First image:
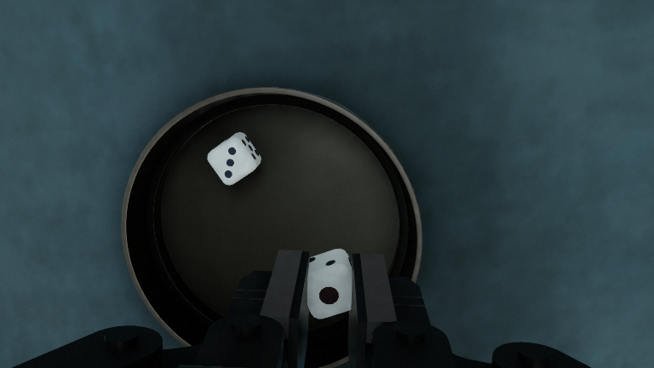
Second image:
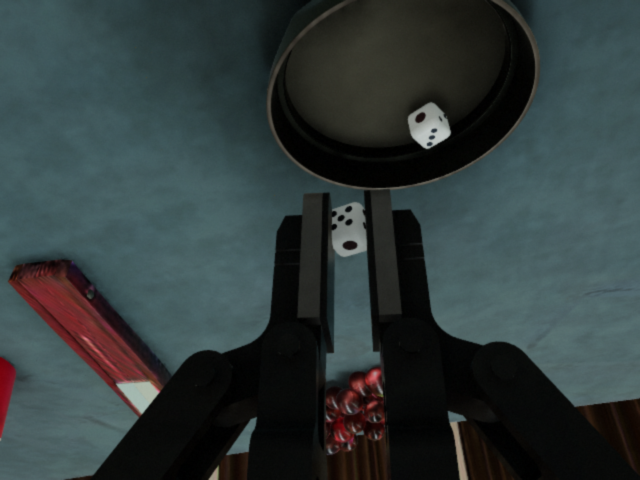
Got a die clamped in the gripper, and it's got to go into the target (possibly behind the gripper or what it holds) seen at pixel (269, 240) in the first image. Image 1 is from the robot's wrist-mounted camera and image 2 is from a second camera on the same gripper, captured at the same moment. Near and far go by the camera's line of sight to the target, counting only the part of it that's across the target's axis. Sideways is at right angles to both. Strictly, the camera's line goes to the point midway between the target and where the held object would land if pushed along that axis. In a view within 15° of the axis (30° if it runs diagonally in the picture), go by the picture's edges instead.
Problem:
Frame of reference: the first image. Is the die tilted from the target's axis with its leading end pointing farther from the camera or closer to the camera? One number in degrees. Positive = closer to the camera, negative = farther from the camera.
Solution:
4
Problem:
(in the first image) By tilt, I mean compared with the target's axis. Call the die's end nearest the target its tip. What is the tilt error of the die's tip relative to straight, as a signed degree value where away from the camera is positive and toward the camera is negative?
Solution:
-4°
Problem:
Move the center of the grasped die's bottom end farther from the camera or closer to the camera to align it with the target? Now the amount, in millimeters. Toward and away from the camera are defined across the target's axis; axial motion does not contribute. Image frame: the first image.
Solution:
farther, 11.6 mm
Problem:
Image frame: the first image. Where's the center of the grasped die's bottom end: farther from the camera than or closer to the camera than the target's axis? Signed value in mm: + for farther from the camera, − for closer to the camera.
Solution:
-11.6
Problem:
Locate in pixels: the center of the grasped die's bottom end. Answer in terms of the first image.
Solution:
[330, 271]
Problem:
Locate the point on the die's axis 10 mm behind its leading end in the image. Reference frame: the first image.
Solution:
[329, 293]
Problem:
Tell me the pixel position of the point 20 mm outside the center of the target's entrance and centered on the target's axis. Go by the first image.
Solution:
[255, 266]
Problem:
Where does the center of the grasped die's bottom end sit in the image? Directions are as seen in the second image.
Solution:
[349, 214]
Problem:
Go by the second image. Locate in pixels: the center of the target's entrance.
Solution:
[401, 106]
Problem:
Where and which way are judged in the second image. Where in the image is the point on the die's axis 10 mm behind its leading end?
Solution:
[349, 242]
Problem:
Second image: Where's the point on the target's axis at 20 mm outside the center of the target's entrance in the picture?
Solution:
[411, 155]
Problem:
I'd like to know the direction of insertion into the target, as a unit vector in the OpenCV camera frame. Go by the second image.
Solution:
[-0.07, -0.84, 0.55]
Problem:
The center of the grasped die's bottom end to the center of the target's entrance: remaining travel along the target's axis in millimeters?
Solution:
34.3 mm
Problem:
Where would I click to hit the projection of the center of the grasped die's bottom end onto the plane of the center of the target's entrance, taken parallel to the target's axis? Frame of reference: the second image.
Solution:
[339, 126]
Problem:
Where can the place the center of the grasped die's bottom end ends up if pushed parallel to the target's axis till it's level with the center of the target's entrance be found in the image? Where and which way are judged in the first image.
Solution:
[341, 225]
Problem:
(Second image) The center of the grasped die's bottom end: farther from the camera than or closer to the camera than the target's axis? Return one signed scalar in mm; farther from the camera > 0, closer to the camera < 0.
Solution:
3.6
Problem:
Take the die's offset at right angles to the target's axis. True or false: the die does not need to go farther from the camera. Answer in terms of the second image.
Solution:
True
